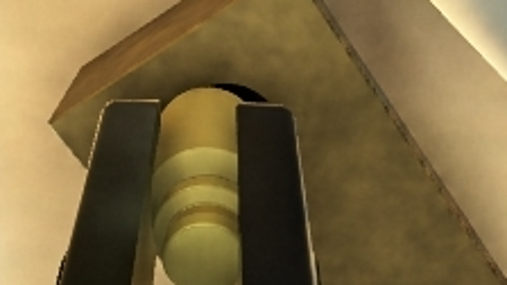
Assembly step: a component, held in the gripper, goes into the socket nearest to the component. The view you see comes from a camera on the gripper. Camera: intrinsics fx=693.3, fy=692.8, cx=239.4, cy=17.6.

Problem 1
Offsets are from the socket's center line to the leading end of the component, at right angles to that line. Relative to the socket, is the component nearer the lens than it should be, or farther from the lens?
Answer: Nearer
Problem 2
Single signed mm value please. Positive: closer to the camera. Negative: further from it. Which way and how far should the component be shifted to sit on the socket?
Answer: -2.2
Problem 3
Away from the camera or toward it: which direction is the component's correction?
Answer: Away from the camera.
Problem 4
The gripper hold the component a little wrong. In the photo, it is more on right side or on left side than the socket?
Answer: Left side
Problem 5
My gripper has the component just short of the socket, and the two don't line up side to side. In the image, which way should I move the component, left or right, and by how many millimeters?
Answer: Right, 2.5 mm
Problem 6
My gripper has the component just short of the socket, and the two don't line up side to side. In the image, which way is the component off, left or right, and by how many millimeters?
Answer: Left, 2.5 mm
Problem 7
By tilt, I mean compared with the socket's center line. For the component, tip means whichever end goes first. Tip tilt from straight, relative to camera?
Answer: 2.9° toward the camera.
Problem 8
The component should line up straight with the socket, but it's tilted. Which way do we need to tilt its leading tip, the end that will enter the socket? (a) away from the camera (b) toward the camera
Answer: a
